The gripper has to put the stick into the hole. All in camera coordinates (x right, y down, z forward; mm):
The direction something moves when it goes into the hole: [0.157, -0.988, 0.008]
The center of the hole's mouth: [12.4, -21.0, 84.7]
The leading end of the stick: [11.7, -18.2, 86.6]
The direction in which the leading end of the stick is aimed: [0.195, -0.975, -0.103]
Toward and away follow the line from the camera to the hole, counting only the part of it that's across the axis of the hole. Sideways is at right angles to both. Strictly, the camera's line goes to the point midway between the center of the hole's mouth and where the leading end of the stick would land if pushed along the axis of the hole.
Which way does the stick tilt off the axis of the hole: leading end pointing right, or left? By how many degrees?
3 deg right

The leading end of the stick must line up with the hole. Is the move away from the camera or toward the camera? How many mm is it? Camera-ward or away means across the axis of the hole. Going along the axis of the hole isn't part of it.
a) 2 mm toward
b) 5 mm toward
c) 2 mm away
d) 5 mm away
a

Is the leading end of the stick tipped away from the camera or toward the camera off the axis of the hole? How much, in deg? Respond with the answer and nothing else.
6 deg toward
